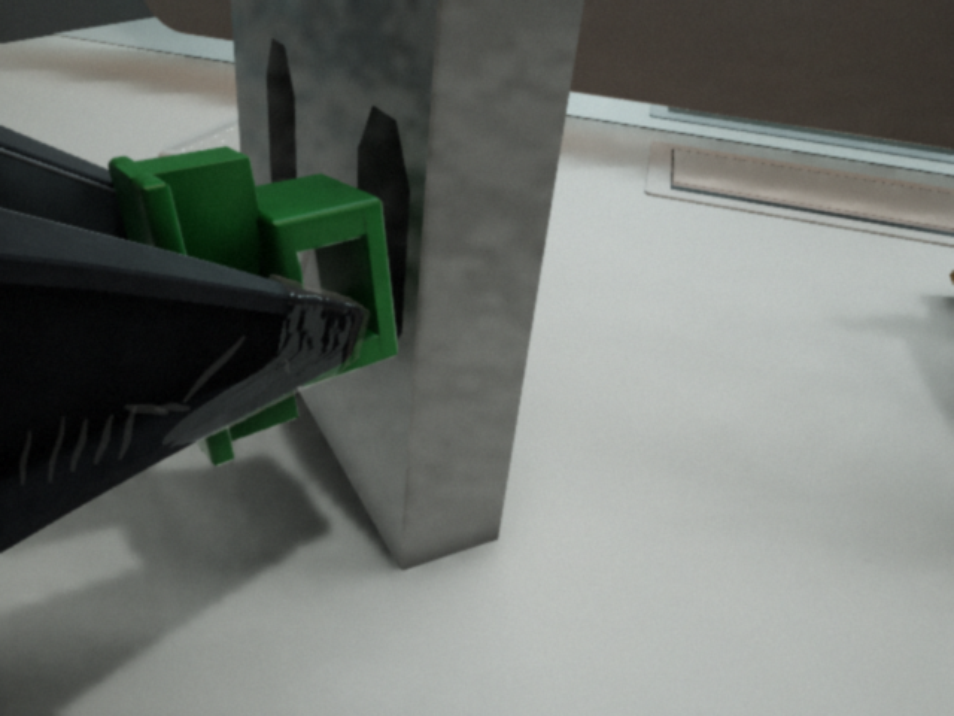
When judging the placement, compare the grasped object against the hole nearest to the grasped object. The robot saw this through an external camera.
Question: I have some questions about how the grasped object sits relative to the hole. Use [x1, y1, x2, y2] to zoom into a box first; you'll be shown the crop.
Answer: [150, 0, 670, 520]
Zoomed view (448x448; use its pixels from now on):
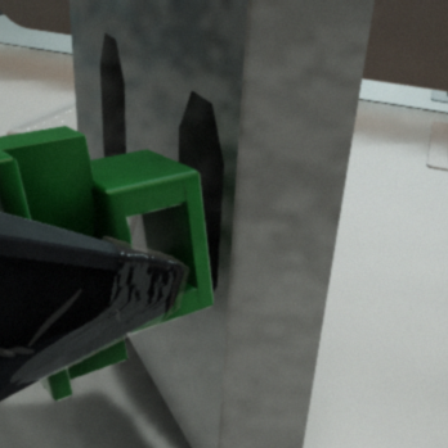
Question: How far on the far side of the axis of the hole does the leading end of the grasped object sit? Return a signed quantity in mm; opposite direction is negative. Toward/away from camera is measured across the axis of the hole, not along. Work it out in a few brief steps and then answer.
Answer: Leading end at (183, 226), hole at (197, 206)
Gap along the axis ≈ 6.3 mm
Pushed straight in, it lands at (212, 223)
Its miss has a component of 12.7 px closer to the camera
Scale that way ≈ 1.78 px/mm
Offset = 12.7 / 1.78 = 7.1 mm
Answer: -7.1
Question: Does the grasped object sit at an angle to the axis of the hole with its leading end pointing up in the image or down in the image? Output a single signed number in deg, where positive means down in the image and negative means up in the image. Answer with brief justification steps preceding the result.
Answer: Leading end at (183, 226)
10 mm back along its center line: (136, 238)
If it were straight, that would be at (134, 232)
The difference has a component of 6.7 px down in the image
At about 5.24 px/mm, that's 6.7 / 5.24 = 1.3 mm
Its rear end leans asin(1.3 / 10) = 7° that way, so its leading end points up in the image
Answer: -7
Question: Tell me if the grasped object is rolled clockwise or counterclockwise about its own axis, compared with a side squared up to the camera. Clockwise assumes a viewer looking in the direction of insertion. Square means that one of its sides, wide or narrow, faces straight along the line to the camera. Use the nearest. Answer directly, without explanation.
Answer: clockwise
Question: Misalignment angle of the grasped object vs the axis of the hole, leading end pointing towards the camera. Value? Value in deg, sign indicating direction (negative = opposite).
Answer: -4
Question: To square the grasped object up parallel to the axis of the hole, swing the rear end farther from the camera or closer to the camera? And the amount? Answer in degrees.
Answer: farther, 4 degrees
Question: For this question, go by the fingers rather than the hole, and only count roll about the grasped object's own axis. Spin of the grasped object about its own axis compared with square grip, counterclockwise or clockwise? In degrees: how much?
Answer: counterclockwise, 8 degrees
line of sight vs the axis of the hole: 69 degrees
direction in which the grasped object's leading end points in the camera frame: [0.82, -0.30, 0.49]
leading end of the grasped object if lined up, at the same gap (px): (169, 209)
